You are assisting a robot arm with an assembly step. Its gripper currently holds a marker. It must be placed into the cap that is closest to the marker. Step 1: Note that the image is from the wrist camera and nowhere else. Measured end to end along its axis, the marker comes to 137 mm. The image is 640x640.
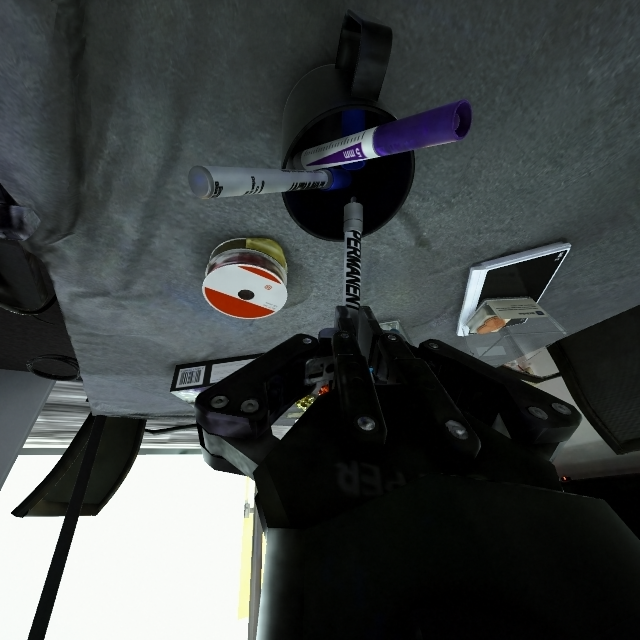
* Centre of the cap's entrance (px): (353, 164)
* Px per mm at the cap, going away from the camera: 0.7
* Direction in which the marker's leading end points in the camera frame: [0.03, -0.99, 0.11]
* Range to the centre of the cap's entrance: 21.6 cm
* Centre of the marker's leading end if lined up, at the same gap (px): (353, 199)
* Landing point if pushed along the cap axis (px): (353, 161)

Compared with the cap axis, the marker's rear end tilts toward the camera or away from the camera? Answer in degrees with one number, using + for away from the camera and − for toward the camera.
-12

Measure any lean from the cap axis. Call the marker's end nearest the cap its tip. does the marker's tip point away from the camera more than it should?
yes

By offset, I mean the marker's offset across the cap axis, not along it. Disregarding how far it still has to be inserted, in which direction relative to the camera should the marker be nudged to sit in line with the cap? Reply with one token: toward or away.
away

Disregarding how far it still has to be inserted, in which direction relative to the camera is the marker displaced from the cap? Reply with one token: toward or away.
toward
